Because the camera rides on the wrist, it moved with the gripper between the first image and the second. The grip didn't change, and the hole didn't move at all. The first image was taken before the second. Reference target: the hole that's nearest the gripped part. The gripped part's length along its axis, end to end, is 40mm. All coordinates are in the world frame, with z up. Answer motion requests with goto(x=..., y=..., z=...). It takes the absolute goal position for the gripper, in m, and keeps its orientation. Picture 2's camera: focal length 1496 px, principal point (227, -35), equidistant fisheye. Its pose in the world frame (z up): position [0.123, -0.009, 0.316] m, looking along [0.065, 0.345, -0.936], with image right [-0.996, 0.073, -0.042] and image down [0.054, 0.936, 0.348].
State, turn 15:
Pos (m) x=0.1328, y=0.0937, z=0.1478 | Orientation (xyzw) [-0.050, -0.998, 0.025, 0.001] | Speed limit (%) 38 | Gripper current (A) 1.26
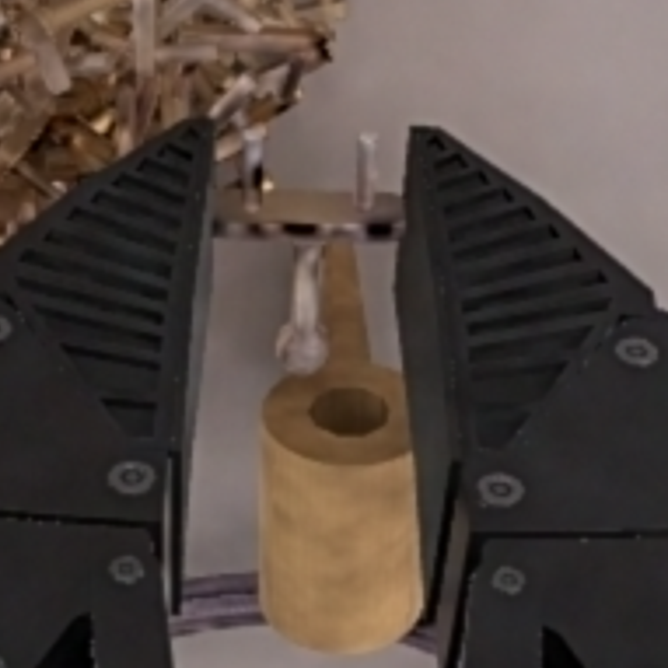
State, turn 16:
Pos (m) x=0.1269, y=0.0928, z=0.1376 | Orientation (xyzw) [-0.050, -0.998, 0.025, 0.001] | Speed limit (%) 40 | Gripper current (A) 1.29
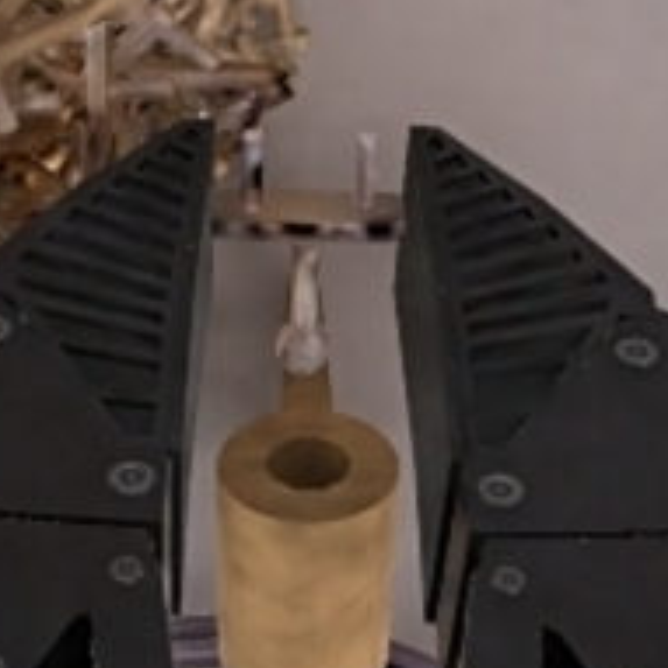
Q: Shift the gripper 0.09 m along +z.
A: goto(x=0.1269, y=0.0928, z=0.2276)
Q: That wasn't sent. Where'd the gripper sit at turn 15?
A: x=0.1328, y=0.0937, z=0.1478
